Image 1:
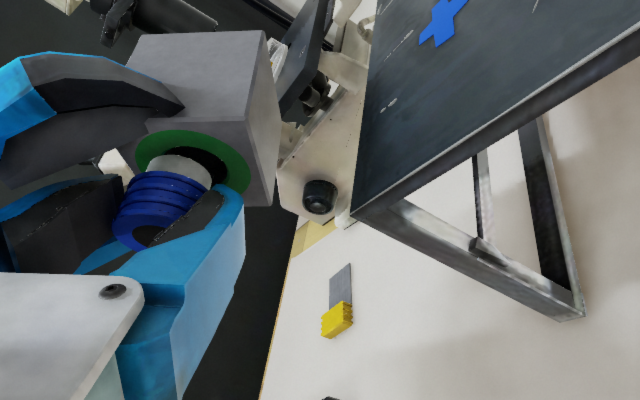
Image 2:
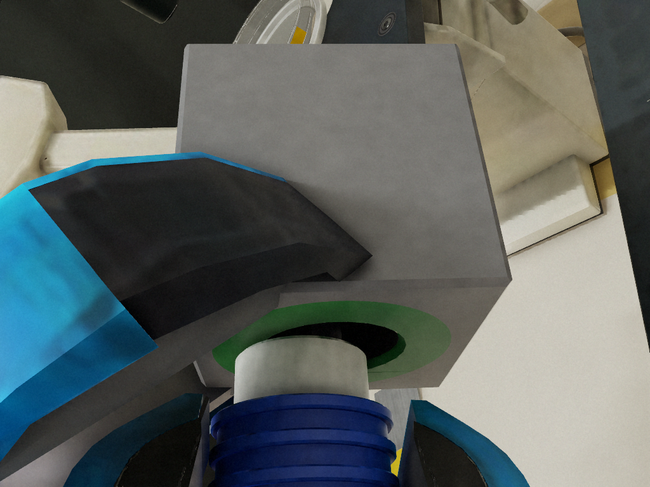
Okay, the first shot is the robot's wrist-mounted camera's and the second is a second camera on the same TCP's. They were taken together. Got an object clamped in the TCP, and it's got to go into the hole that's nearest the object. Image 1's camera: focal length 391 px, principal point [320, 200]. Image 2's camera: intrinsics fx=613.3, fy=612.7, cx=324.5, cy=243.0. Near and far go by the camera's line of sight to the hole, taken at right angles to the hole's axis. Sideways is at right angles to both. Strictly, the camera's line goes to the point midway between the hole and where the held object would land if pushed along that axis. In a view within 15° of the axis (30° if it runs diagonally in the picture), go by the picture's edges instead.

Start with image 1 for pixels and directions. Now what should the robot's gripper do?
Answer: Move the object 6 mm right and 5 mm toward the camera. Then guide it straight in.
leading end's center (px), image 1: [180, 174]
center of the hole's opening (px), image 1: [194, 169]
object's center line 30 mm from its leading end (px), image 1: [164, 222]
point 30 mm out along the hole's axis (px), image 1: [181, 218]
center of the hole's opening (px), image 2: [331, 350]
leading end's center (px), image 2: [301, 359]
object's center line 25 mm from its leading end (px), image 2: [303, 464]
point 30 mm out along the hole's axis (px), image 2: [340, 479]
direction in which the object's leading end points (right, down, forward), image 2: [-0.04, -0.86, 0.52]
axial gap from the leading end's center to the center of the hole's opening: 1 mm
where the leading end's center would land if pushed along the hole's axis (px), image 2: [300, 354]
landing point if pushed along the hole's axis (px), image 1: [181, 172]
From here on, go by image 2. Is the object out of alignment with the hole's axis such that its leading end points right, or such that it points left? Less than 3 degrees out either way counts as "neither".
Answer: neither
